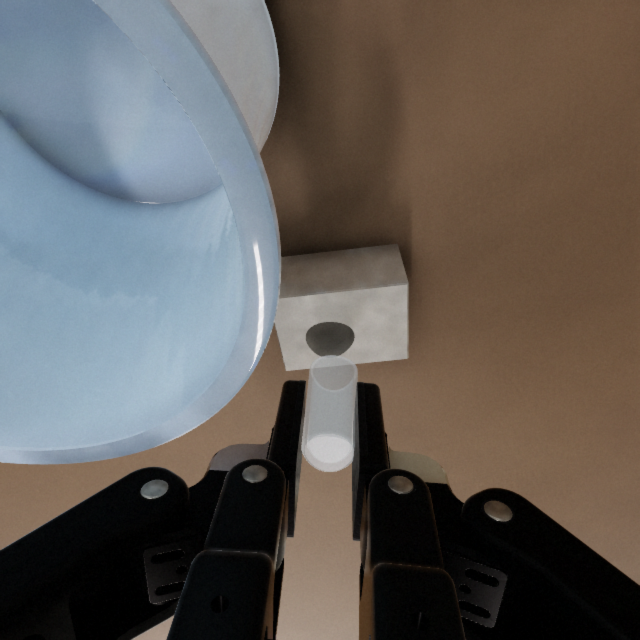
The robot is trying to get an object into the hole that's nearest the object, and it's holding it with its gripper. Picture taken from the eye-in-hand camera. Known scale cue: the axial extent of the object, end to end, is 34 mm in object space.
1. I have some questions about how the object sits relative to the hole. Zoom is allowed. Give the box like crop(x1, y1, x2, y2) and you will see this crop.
crop(190, 300, 440, 550)
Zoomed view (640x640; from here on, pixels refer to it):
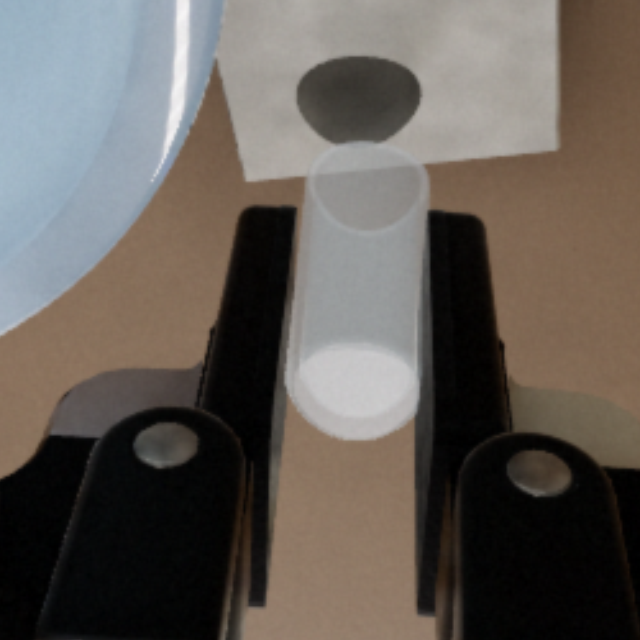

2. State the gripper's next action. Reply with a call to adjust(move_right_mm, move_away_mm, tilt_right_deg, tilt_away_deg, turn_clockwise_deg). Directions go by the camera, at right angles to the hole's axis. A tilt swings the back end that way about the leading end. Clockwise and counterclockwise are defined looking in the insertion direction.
adjust(-0.5, -0.4, 4, 8, 0)
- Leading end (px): (367, 188)
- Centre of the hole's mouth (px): (358, 101)
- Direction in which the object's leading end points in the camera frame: [0.06, -0.53, 0.85]

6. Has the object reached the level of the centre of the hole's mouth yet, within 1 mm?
No
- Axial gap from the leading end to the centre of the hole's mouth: 16.0 mm
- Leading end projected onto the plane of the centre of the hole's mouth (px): (362, 103)
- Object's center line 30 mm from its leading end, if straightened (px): (379, 389)
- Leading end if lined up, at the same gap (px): (363, 186)
